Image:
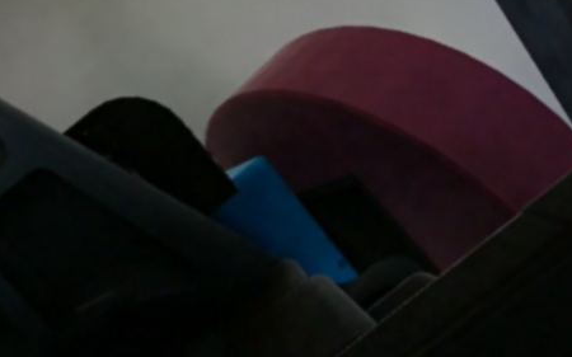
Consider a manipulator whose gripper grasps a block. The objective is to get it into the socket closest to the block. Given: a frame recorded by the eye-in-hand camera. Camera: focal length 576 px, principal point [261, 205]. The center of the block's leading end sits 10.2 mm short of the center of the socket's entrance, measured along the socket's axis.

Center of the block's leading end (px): [291, 234]
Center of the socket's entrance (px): [363, 265]
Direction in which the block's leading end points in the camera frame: [0.72, -0.64, 0.27]
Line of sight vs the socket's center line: 65 degrees
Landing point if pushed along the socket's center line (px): [312, 209]
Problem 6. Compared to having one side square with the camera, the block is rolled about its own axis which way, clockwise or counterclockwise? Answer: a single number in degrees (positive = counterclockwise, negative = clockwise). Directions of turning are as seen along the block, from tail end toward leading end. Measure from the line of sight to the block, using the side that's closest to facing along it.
-13
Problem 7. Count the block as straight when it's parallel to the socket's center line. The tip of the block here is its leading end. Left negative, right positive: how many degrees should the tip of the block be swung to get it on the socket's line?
-7°
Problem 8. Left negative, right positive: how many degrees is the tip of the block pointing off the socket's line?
7°
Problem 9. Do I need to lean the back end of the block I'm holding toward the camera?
Yes.
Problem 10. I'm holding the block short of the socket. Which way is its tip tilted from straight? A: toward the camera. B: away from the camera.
A
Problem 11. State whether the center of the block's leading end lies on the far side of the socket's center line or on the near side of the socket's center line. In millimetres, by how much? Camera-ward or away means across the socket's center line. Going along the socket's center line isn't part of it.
7.9 mm to the near side
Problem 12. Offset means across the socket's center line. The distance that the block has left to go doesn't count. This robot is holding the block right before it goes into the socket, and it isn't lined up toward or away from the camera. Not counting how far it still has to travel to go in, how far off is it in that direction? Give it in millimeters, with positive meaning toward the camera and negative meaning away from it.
+7.9 mm
